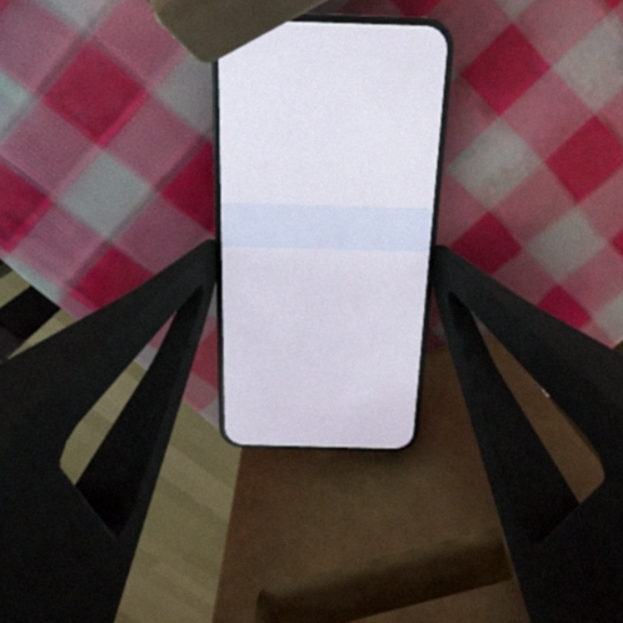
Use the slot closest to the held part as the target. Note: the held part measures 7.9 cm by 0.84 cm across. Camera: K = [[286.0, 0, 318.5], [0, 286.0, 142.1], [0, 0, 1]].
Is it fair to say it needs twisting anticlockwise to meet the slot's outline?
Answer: Yes
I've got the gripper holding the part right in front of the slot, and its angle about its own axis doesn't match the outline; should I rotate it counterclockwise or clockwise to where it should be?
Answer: Rotate it 2.7° counterclockwise.
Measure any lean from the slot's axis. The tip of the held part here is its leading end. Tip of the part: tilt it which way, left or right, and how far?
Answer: 15.7° to the right
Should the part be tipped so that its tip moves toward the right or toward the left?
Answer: Its tip should move toward the right.
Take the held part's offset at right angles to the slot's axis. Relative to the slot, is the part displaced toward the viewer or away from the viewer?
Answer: Away from the viewer
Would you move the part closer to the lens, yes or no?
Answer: Yes
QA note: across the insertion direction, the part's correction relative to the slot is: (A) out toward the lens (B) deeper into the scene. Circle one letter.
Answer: A
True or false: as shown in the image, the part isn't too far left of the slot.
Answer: False
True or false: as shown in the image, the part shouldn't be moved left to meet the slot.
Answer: True
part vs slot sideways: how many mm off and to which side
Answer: 7.2 mm, left
